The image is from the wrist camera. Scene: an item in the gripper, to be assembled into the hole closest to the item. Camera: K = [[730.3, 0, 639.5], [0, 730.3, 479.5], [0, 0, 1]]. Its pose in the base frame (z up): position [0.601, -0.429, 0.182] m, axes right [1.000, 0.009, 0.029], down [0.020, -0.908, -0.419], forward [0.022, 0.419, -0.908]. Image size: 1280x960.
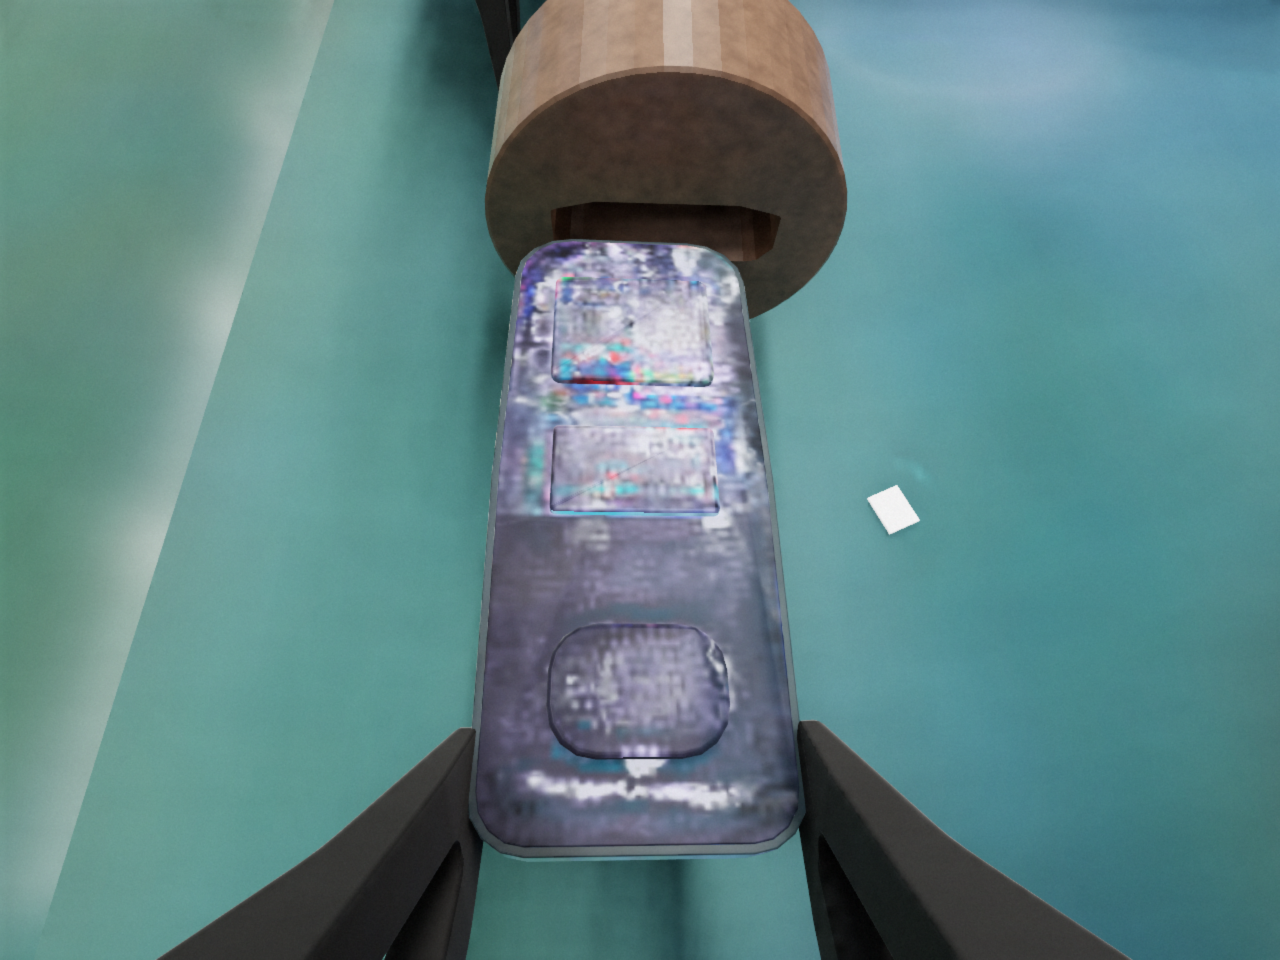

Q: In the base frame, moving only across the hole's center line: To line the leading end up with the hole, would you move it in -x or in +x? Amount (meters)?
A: +x, 0.0081 m
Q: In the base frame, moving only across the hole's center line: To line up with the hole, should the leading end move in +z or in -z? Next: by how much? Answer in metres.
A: -z, 0.0066 m
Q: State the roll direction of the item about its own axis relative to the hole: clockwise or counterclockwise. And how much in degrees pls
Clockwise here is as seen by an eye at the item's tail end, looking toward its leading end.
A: Clockwise, 2 deg
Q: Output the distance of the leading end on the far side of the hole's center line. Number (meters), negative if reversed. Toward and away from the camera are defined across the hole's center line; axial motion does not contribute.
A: -0.0069
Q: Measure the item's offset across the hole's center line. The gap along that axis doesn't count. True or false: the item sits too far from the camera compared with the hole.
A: False
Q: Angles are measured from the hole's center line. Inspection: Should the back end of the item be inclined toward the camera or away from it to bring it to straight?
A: The back end should be inclined 6° away from the camera.
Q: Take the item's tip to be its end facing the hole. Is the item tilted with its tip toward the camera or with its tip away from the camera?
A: It's tilted 6° with its tip away from the camera.
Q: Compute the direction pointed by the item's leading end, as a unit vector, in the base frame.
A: [-0.02, 0.99, -0.10]
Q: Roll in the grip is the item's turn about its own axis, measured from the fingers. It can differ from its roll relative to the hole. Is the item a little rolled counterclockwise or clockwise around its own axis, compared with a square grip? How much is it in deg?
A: Clockwise, 5 deg
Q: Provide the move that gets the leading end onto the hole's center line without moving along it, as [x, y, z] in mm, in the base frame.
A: [8.1, 0.0, -6.6]
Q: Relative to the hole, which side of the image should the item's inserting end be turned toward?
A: Right
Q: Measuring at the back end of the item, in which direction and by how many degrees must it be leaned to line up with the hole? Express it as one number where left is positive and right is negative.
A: +2°
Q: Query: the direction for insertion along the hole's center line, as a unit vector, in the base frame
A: [0.00, 1.00, 0.00]
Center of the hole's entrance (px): (664, 232)
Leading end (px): (629, 255)
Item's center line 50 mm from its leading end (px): (632, 449)
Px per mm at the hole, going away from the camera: 3.1
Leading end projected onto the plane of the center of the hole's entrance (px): (630, 210)
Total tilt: 6 deg
